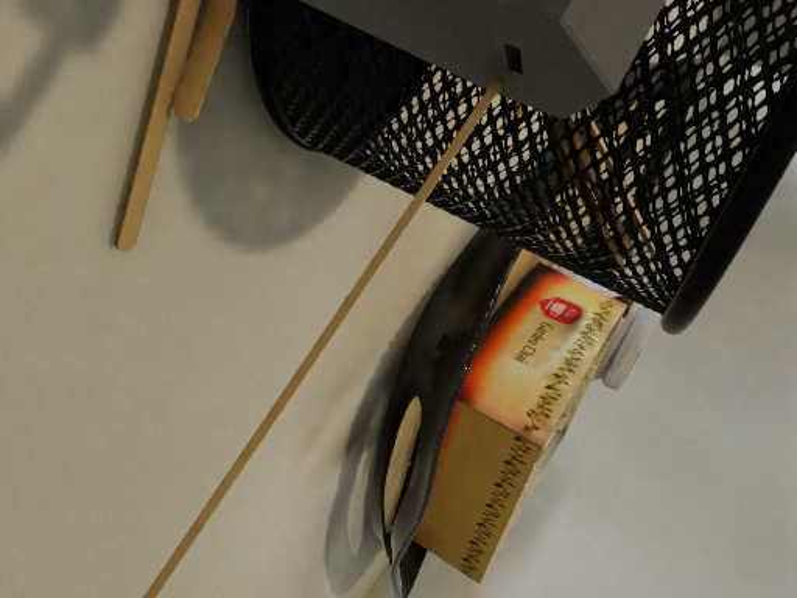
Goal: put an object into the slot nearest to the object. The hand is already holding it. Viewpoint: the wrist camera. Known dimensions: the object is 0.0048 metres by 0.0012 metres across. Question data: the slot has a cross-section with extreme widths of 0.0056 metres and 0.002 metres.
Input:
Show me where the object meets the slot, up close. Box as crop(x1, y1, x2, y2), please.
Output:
crop(310, 0, 620, 310)
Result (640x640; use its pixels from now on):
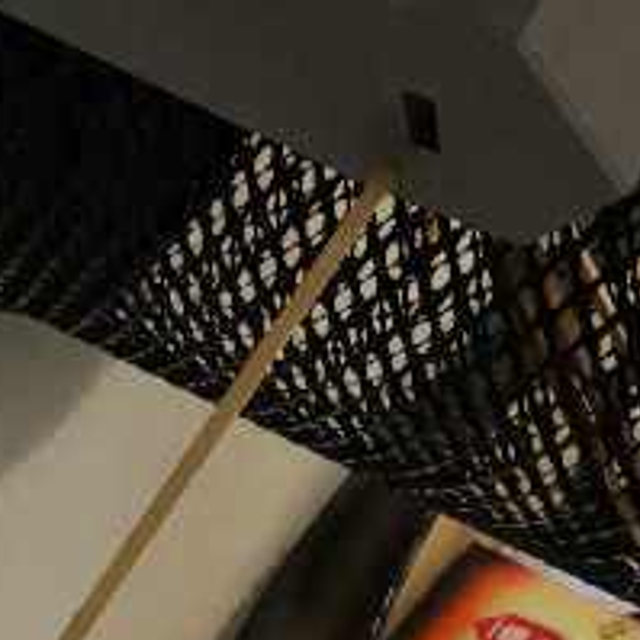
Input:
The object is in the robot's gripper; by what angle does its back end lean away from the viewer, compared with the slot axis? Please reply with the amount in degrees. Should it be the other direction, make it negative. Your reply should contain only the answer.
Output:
0.8
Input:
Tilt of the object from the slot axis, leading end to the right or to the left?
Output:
right
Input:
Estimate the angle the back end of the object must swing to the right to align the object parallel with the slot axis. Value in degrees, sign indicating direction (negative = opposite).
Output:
4.6
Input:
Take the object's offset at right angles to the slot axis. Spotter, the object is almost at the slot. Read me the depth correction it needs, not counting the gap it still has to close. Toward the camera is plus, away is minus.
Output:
+5.1 mm
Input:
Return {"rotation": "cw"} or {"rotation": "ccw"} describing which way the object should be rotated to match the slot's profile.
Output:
{"rotation": "ccw"}
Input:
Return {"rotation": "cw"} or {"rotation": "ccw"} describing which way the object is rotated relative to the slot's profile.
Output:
{"rotation": "cw"}
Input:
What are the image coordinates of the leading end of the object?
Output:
(399, 157)
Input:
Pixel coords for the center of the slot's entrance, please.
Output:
(421, 122)
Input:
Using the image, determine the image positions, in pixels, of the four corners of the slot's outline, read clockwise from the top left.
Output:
(400, 88), (433, 100), (441, 154), (410, 142)
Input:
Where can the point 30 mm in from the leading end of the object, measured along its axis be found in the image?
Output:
(118, 571)
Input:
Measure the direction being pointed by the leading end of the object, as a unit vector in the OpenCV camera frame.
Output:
[0.56, -0.83, 0.06]
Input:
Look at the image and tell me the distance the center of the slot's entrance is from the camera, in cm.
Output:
8.6 cm
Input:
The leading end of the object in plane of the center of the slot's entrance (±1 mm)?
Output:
yes
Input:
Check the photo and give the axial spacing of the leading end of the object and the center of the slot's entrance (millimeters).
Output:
0.1 mm
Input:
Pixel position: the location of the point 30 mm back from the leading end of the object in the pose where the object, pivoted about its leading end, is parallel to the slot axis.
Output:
(154, 592)
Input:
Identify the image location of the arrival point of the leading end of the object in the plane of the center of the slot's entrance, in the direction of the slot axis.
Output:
(400, 154)
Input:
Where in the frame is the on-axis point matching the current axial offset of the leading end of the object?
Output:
(420, 124)
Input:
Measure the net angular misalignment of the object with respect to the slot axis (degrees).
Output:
4.7°
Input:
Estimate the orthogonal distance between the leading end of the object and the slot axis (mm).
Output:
5.1 mm
